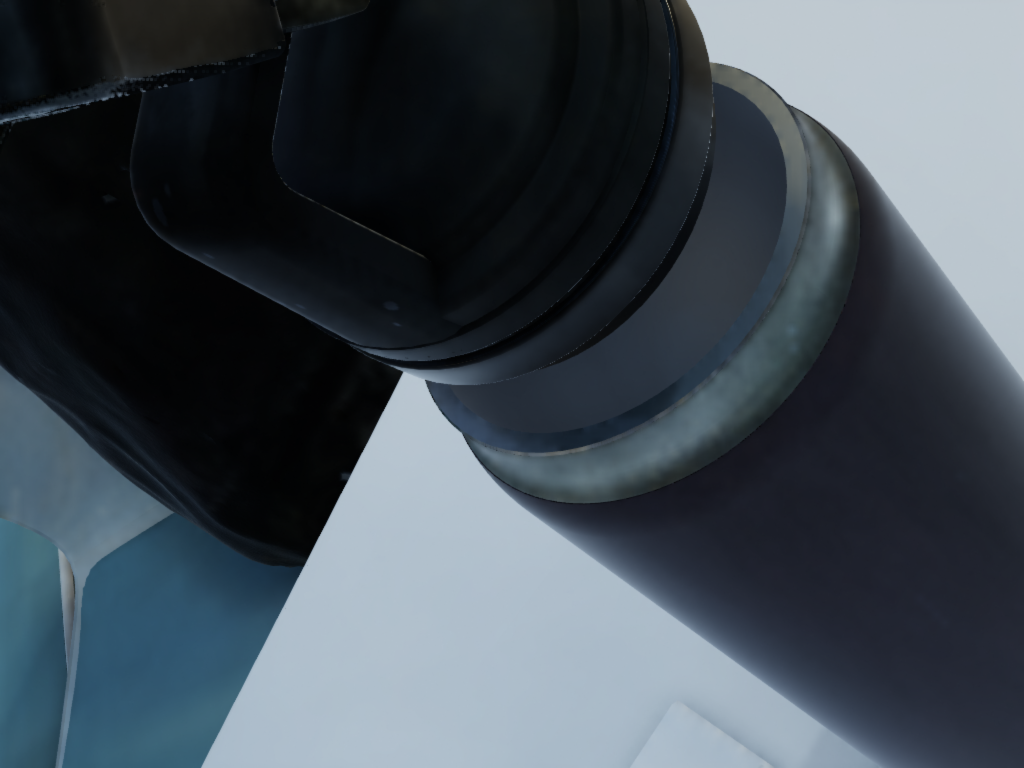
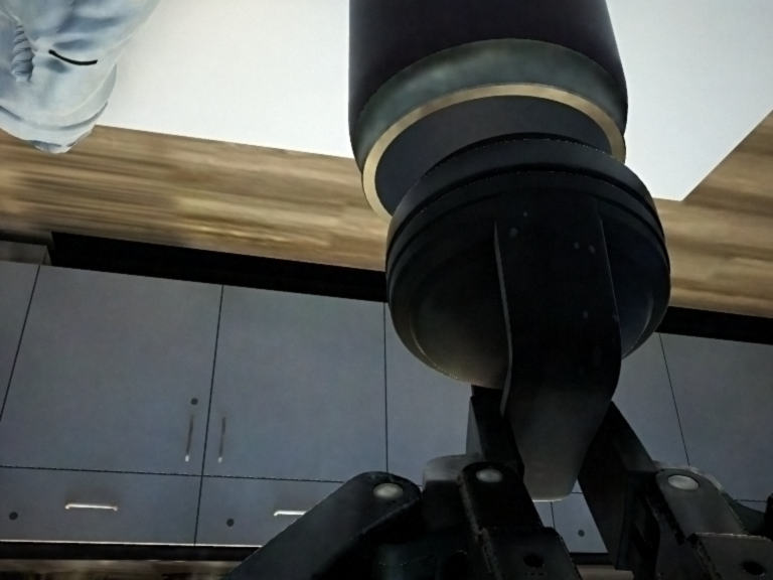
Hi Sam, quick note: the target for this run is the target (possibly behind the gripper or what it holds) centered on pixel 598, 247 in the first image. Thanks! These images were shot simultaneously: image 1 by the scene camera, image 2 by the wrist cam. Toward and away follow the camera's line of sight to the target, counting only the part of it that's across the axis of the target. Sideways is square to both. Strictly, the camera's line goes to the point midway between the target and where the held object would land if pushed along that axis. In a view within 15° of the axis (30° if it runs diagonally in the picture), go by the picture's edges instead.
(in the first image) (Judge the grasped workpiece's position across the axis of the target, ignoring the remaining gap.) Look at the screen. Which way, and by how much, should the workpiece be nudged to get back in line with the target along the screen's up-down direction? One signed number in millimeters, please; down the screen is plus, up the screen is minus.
+0.6 mm
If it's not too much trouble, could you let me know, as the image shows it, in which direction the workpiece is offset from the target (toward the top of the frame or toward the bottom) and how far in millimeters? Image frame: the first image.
Toward the top of the frame, 0.6 mm
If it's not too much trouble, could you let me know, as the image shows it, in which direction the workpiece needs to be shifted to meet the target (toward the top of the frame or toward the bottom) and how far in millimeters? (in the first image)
Toward the bottom of the frame, 0.6 mm
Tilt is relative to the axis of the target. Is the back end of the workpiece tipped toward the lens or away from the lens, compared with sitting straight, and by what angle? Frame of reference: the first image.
Toward the lens, 11°
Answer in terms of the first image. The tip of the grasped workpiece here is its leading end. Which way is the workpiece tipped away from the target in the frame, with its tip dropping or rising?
rising
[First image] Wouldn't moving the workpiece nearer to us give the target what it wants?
Yes
